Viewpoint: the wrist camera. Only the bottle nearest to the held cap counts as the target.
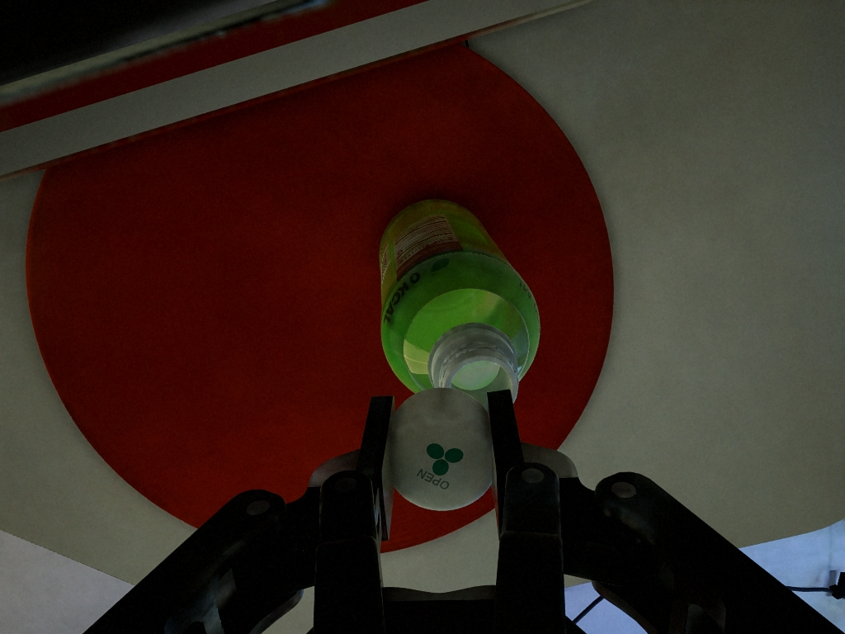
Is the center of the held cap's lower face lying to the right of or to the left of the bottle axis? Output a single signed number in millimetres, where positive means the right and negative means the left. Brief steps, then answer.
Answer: Leading end at [441, 433], bottle at [481, 390]
Gap along the axis ≈ 27.8 mm
Pushed straight on, it lands at [433, 391]
Its miss has a component of 46.1 px to the left
Scale that way ≈ 3.03 px/mm
Offset = 46.1 / 3.03 = 15.2 mm
So: -15.2

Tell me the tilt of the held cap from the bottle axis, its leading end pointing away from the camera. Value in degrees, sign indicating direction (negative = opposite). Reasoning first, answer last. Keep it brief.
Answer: Leading end at [441, 433]
10 mm back along its center line: [441, 450]
If it were straight, that would be at [444, 451]
The difference has a component of 1.1 px nearer to the camera
At about 3.19 px/mm, that's 1.1 / 3.19 = 0.3 mm
Its tail end leans asin(0.3 / 10) = 2° that way, so its leading end points further from the camera
So: 2

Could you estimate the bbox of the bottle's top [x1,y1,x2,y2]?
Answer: [443, 355, 517, 423]

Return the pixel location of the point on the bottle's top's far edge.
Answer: [489, 422]

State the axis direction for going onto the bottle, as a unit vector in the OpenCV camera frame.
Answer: [-0.06, -0.32, 0.94]

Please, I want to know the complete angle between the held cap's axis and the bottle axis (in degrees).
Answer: 5
